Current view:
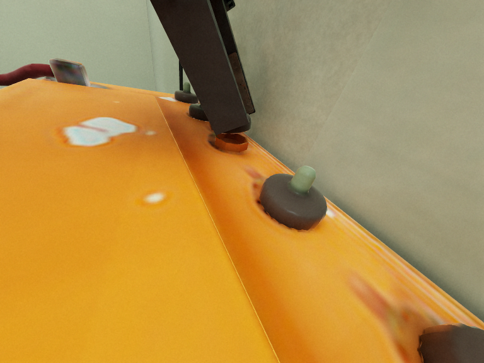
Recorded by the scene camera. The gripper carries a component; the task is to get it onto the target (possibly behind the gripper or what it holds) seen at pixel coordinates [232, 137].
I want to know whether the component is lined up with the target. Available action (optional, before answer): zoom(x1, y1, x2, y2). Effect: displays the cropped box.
zoom(170, 70, 270, 170)
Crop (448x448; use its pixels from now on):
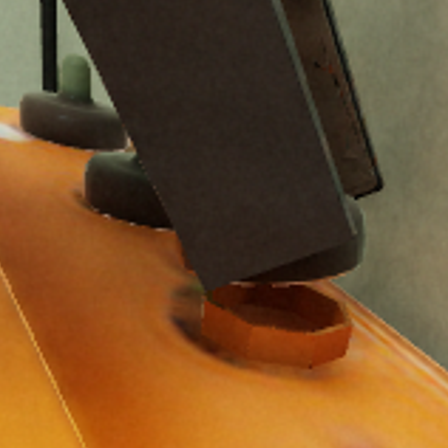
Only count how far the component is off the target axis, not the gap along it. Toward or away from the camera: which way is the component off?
Away from the camera
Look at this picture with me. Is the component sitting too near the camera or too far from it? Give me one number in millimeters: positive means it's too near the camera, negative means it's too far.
-4.2 mm
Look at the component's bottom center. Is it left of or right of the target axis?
Left
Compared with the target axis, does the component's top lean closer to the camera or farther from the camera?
Farther
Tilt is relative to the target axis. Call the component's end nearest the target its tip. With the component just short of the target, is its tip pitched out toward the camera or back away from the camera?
Out toward the camera
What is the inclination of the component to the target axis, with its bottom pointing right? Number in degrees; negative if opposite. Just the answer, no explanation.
13
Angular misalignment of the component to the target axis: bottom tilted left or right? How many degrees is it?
13° right
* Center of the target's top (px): (278, 300)
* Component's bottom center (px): (273, 260)
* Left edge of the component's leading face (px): (180, 260)
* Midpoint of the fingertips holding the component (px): (304, 227)
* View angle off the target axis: 70°
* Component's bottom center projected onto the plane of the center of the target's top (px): (267, 290)
